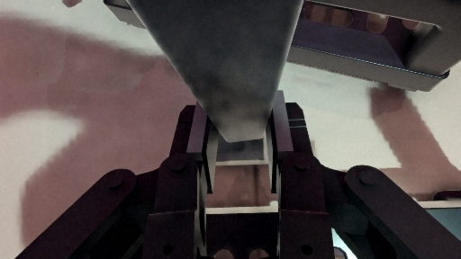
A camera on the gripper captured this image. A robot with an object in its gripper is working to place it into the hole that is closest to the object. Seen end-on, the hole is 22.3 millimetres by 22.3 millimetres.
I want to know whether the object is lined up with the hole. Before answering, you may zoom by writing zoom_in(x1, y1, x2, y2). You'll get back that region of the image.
zoom_in(190, 60, 340, 210)
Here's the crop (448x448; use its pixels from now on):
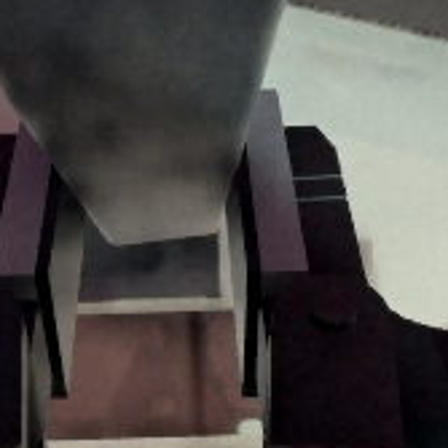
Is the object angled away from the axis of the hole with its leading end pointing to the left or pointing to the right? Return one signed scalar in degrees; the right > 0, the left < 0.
-5
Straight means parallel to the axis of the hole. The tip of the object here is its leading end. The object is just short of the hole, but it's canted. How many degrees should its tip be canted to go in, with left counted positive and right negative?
-5°
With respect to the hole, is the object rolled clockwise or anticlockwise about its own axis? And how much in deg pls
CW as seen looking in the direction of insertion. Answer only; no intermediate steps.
5 degrees anticlockwise
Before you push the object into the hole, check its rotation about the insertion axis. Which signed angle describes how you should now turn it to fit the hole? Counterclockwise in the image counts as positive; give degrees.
-5°
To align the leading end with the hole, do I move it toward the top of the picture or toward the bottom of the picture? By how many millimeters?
4 mm down
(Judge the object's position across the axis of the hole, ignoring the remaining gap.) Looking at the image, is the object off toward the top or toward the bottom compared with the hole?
It's off toward the top of the image.
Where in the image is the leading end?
(157, 183)
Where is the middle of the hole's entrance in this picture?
(104, 215)
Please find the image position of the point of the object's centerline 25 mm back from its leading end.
(153, 156)
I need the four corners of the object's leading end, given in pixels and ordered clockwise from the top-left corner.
(93, 134), (207, 119), (222, 232), (106, 247)
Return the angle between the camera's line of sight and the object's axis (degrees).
10
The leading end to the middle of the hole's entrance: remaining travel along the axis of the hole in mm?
Unclear when looking along the axis: probably 0 to 12 mm. A side view would help.
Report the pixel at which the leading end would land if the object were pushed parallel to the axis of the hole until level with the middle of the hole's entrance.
(163, 190)
